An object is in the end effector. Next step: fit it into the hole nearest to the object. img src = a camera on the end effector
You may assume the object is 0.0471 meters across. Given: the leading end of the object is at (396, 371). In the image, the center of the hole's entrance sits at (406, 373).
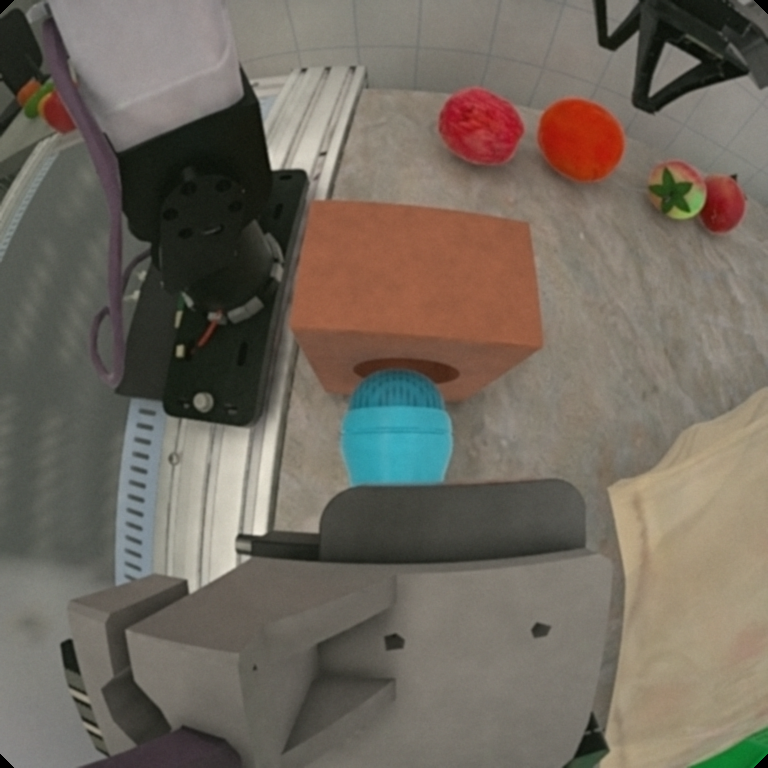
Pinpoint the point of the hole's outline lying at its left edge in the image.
(352, 370)
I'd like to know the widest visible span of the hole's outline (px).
108
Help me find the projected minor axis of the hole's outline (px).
27
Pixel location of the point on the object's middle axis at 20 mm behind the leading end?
(396, 416)
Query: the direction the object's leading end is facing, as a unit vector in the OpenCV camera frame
[0.00, -0.98, 0.22]
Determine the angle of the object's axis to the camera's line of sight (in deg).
75
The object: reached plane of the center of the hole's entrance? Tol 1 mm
yes
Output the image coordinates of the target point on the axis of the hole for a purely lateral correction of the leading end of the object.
(406, 374)
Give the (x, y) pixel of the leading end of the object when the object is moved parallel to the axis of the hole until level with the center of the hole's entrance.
(396, 370)
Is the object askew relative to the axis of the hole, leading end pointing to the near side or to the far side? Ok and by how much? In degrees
0°
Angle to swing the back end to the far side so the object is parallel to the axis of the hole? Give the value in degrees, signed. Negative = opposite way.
0
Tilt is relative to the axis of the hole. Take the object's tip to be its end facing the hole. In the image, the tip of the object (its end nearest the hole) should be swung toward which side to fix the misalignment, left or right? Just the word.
right
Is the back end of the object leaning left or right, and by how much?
Right, 3°
